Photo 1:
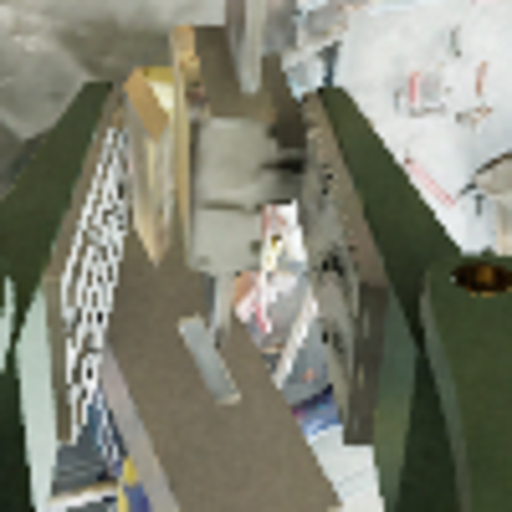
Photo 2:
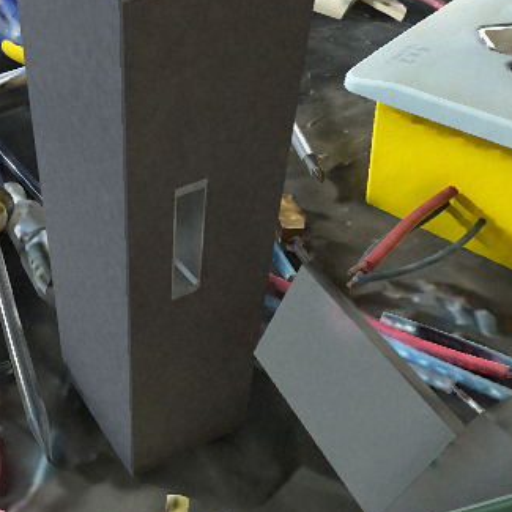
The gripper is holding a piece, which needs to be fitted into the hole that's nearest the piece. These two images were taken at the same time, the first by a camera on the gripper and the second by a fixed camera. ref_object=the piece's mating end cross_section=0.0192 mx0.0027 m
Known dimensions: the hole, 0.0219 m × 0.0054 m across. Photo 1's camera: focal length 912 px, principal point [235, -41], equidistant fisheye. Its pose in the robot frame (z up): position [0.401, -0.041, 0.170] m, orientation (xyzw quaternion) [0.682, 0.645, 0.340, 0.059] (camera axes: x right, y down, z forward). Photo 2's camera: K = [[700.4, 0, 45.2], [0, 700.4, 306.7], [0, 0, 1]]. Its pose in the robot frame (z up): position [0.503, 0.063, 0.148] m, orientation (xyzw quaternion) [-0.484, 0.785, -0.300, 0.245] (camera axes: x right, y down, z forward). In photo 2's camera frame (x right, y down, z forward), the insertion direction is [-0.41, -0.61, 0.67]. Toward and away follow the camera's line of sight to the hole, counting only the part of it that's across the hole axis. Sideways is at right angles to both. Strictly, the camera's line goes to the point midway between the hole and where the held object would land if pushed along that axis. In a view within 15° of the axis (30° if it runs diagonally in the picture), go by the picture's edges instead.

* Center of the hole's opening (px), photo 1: [208, 359]
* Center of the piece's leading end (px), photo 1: [213, 316]
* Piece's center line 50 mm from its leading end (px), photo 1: [225, 127]
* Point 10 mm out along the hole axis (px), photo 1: [209, 335]
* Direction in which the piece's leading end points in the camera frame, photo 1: [-0.06, 0.89, 0.45]
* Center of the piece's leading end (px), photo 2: [279, 307]
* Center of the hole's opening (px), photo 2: [188, 243]
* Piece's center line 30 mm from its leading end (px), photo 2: [423, 475]
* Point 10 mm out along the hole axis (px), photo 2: [221, 276]
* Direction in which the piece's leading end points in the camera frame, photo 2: [-0.39, -0.69, 0.61]
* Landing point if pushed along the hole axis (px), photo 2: [194, 226]
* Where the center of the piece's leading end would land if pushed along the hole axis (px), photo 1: [208, 372]
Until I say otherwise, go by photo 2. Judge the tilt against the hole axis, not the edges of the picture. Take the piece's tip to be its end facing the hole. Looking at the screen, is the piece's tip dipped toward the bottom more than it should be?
No
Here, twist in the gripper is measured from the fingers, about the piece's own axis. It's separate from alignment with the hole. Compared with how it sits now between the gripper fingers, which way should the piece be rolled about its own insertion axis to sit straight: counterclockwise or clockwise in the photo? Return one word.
clockwise
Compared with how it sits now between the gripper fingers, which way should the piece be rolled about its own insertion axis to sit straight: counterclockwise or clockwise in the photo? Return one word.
clockwise
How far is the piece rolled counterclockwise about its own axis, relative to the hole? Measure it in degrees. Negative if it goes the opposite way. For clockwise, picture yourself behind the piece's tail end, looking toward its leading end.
-14
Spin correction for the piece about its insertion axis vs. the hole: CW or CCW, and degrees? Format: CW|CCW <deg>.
CCW 14
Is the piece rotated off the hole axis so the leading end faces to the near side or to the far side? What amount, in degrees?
Near side, 3°
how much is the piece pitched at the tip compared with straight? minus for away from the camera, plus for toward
+3°
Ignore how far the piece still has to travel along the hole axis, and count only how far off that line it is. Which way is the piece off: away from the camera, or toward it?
toward
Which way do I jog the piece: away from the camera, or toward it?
away
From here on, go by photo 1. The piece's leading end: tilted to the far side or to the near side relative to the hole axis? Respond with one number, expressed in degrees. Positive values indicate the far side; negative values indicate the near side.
-6
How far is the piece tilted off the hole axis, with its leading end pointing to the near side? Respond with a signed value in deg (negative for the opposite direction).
6
